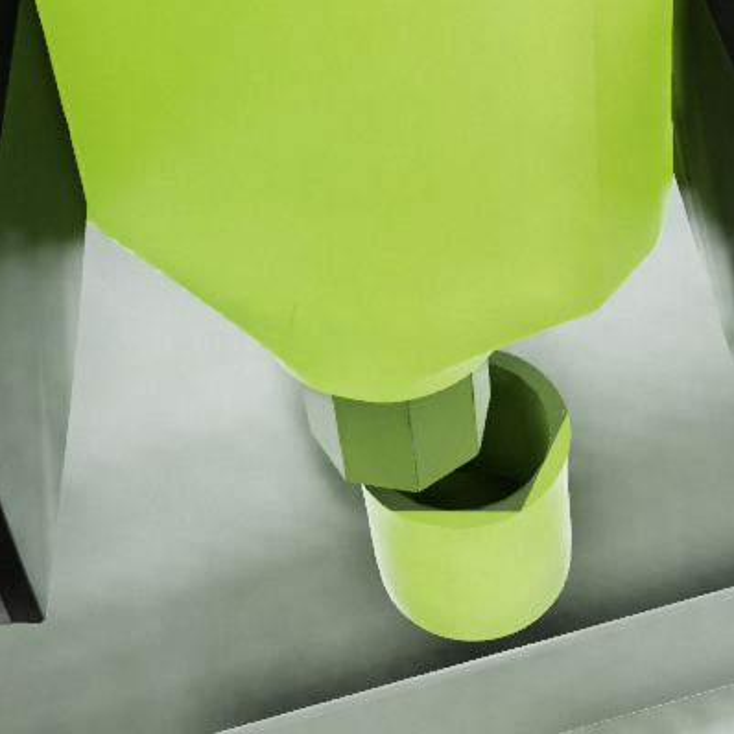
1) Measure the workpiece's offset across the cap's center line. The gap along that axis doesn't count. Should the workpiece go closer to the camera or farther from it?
Farther
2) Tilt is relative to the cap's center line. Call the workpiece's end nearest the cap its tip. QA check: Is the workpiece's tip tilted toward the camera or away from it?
The tip is tilted 4° away from the camera.
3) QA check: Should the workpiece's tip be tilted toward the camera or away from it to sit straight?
The tip should be tilted 4° toward the camera.
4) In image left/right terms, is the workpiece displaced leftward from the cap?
Yes
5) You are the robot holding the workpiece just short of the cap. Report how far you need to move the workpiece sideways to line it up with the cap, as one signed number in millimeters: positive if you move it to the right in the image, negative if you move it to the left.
+4.7 mm
